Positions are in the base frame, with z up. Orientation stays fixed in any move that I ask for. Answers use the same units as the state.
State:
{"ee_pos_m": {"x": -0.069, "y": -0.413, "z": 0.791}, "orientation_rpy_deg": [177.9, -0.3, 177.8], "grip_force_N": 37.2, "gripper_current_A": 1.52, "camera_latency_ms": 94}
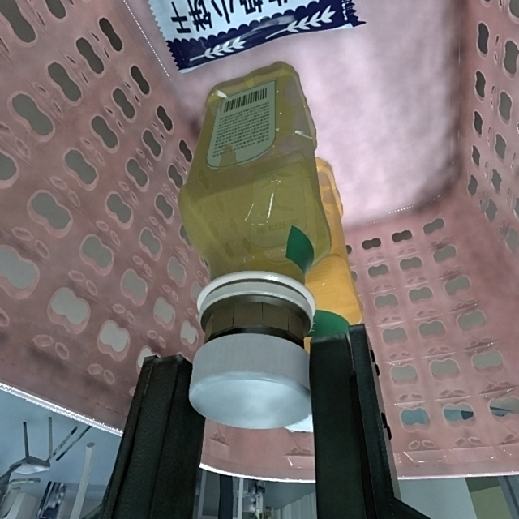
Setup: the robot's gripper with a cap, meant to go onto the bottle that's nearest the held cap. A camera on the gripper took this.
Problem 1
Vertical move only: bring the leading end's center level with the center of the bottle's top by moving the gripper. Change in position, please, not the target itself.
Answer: {"x": 0.000, "y": 0.000, "z": -0.005}

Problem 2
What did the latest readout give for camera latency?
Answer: 94 ms
